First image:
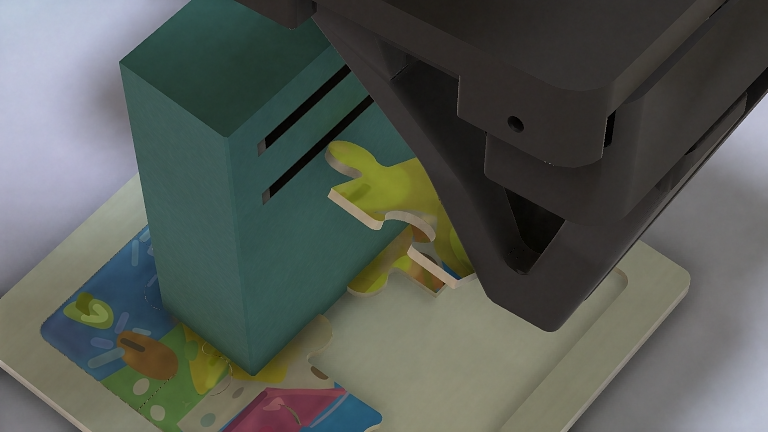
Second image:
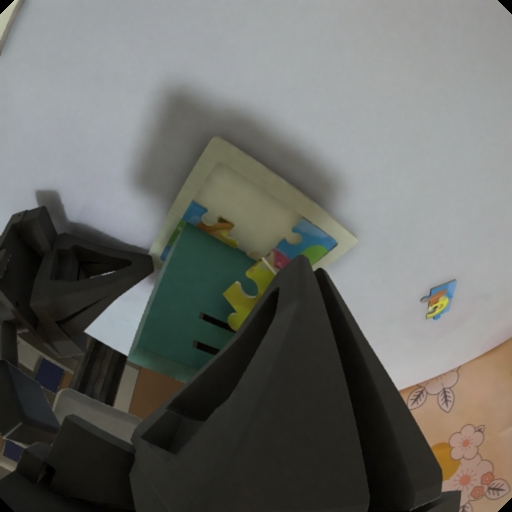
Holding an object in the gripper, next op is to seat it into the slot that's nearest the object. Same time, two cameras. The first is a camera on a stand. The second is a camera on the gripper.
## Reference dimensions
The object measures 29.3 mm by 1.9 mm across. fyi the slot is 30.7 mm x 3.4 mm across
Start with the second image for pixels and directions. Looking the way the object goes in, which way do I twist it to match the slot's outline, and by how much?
Counterclockwise, 34°
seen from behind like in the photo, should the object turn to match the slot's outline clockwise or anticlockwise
anticlockwise
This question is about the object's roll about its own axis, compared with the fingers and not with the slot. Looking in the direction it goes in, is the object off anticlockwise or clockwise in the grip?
clockwise
